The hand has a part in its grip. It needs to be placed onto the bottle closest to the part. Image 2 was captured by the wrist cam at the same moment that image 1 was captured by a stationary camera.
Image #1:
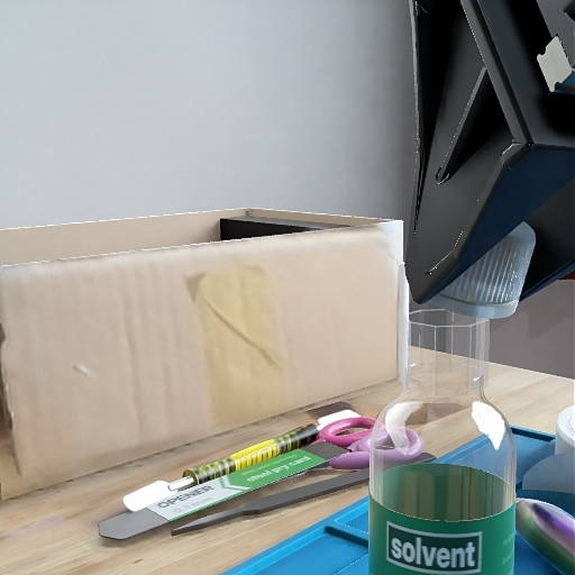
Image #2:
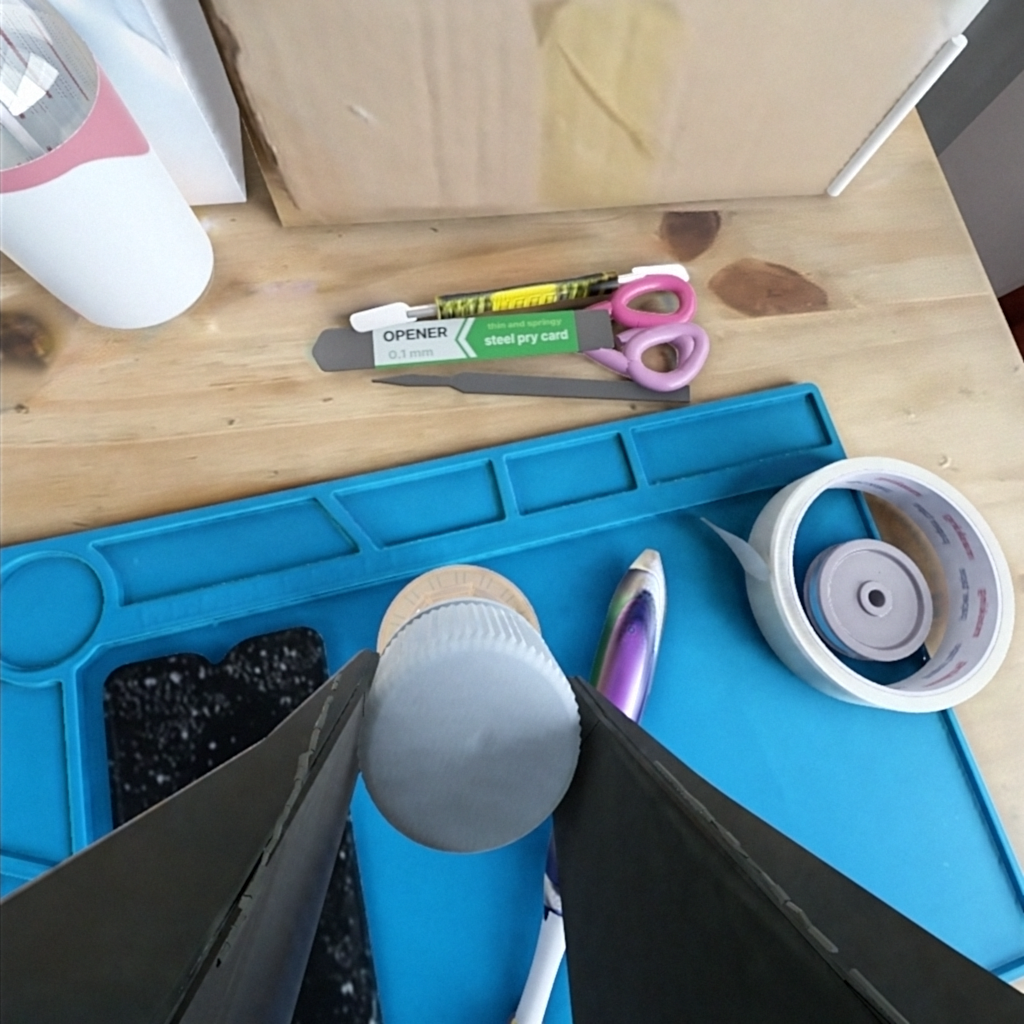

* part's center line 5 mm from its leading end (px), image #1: (466, 279)
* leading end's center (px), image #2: (465, 684)
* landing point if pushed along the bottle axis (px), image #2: (464, 680)
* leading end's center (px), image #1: (461, 294)
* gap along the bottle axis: 0.008 m
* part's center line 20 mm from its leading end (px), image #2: (471, 737)
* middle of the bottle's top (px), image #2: (460, 648)
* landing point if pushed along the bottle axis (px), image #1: (461, 320)
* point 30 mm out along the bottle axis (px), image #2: (460, 652)
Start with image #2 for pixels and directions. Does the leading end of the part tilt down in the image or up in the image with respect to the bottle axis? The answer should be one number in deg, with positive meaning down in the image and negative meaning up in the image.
-16
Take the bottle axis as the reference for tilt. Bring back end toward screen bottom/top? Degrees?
Toward screen top, 16°
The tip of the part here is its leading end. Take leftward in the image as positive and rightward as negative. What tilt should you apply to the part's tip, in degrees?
-2°
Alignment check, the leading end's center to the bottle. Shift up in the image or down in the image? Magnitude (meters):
up, 0.006 m
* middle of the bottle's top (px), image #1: (444, 317)
